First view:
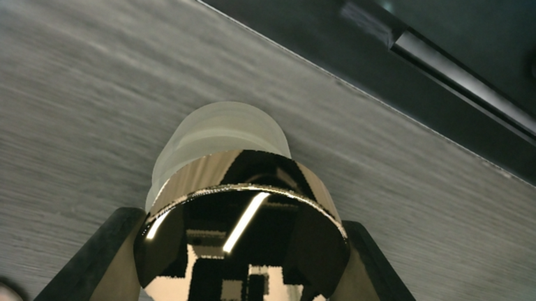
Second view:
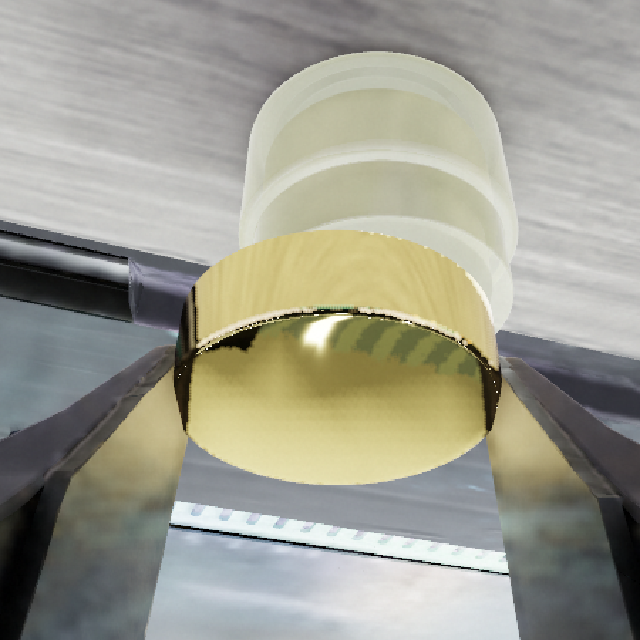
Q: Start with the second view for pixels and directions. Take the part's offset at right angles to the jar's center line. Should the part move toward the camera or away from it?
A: toward
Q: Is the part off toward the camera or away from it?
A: away
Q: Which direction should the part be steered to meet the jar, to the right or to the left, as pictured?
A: It should be steered to the right.
